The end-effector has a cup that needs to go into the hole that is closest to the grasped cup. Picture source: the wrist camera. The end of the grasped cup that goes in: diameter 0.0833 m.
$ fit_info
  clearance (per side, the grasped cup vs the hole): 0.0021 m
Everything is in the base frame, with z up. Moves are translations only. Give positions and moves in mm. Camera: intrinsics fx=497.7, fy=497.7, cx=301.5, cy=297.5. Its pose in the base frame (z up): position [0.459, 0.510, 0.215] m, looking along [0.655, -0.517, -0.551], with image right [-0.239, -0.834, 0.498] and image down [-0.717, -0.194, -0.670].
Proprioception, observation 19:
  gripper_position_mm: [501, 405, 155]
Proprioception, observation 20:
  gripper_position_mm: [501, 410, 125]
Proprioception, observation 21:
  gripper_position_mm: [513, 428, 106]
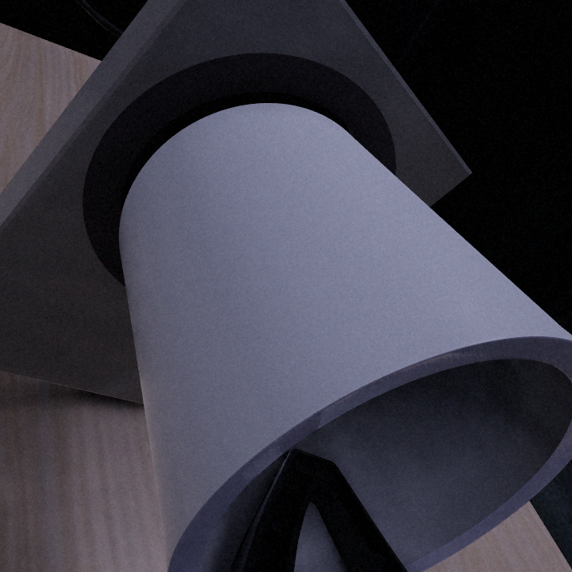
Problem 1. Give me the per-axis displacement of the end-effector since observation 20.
[12, 18, -19]
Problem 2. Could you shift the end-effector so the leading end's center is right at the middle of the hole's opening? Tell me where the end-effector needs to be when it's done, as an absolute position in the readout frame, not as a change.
[533, 424, 101]
